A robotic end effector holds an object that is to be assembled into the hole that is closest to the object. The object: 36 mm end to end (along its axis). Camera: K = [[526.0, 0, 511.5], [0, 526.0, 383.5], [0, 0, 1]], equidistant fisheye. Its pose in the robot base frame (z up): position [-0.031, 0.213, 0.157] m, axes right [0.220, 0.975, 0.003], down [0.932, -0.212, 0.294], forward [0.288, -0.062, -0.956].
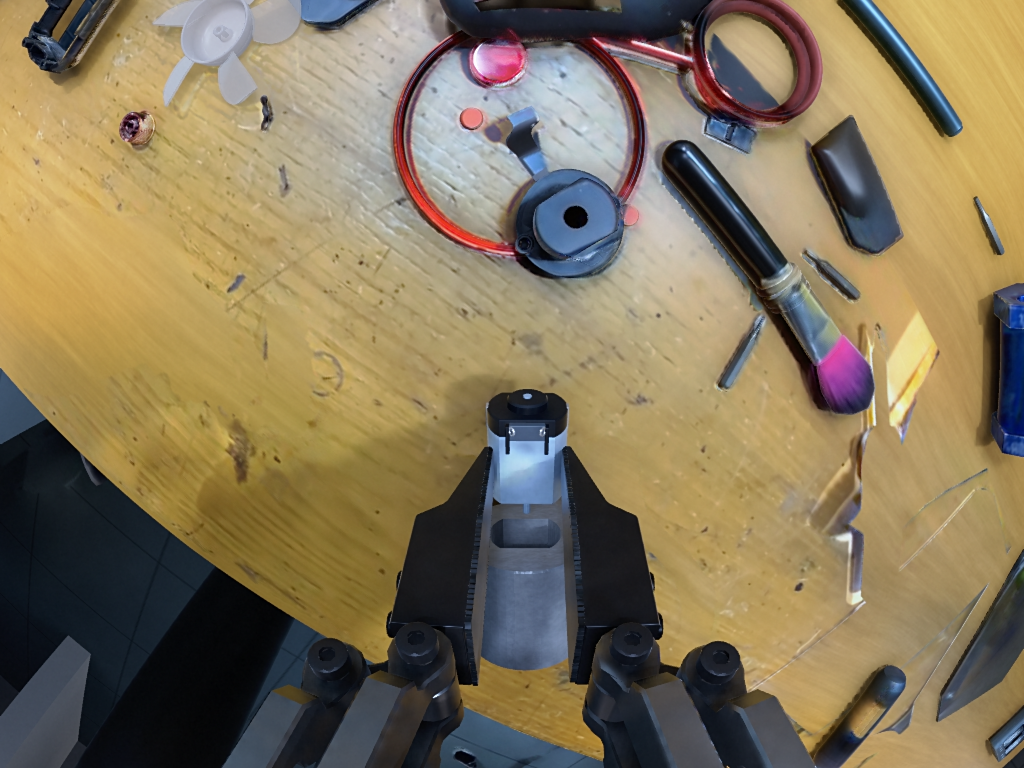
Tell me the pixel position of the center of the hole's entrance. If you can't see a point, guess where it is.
x=525, y=532
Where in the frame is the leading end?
x=526, y=512
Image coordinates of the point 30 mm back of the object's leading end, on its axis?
x=527, y=417
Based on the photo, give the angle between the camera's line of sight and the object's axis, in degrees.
50.8°
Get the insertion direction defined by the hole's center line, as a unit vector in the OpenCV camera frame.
[0.02, 0.96, 0.29]
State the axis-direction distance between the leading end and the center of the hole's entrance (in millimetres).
8.9 mm
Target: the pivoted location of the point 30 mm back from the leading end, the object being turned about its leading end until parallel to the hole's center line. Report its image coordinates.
x=525, y=410
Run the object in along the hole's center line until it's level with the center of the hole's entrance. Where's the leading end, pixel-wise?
x=526, y=538
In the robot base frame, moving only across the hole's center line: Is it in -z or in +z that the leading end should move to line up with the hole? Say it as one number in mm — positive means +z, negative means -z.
-3.1
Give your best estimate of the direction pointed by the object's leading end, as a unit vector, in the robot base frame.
[0.97, -0.21, -0.14]
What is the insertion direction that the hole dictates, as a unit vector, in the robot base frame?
[0.98, -0.20, 0.00]
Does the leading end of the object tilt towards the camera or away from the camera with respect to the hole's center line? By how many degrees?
Away, 8.1°
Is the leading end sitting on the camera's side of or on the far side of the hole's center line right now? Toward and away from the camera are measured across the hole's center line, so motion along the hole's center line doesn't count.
Camera's side
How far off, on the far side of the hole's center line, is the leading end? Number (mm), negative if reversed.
-3.1
